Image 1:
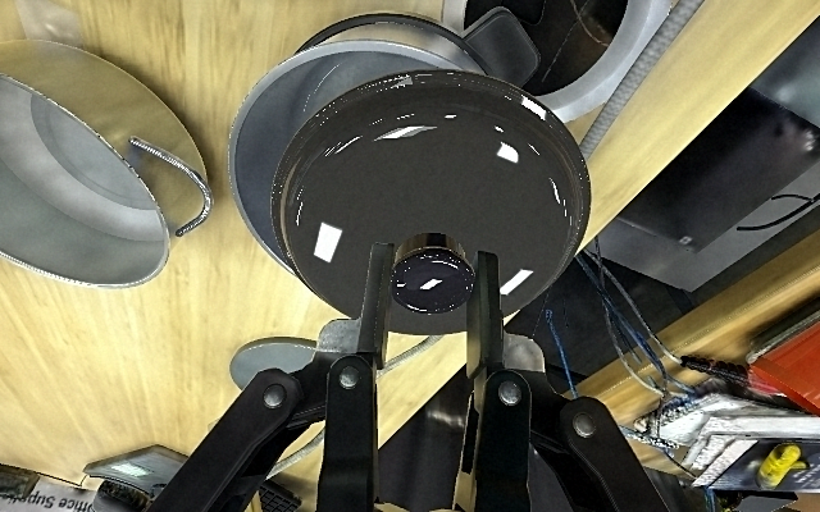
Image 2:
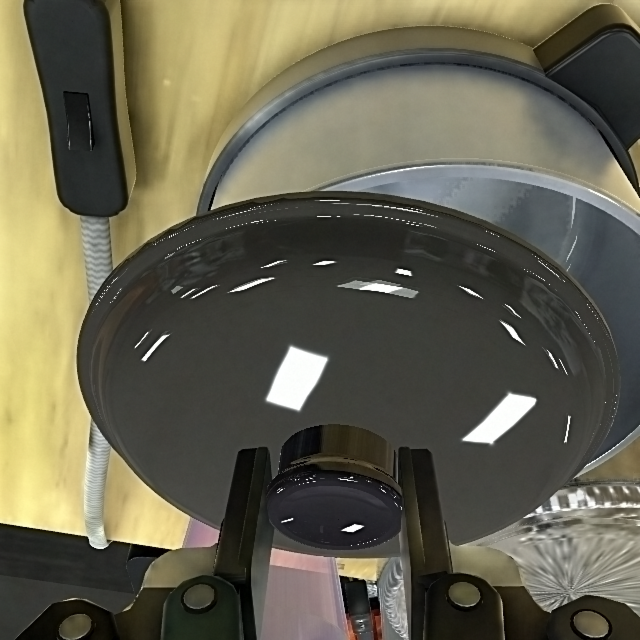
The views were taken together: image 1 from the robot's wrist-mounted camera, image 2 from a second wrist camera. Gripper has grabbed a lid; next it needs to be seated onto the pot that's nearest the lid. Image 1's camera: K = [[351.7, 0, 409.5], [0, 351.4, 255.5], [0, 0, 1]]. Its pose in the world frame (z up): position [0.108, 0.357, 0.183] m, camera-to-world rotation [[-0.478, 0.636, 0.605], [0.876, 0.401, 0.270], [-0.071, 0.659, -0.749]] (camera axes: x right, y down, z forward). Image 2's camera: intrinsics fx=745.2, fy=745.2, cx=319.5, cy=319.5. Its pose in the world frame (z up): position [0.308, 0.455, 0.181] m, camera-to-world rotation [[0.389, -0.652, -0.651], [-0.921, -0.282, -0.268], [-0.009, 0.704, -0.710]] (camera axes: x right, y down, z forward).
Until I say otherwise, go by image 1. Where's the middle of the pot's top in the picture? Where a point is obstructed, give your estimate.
[380, 211]
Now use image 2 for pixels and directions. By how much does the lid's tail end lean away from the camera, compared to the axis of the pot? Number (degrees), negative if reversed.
0
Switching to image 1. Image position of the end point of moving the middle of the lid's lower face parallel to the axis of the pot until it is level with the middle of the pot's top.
[429, 221]
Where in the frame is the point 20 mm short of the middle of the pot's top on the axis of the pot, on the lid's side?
[372, 241]
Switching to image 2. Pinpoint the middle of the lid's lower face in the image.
[342, 408]
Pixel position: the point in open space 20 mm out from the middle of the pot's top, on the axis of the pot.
[436, 450]
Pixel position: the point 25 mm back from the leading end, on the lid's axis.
[336, 502]
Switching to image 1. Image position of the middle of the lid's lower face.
[428, 236]
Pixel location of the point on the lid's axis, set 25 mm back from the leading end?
[431, 280]
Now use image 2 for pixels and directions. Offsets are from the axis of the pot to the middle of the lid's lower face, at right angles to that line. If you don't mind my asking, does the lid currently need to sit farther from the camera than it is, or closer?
farther
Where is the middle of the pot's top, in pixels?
[428, 382]
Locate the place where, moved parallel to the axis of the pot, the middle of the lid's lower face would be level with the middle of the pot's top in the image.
[341, 375]
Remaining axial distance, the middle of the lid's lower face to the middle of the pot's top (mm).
9.9 mm
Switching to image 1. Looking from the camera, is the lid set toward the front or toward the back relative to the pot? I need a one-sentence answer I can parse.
It is set toward the back.
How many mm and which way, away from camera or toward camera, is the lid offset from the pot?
1.6 mm away from the camera.
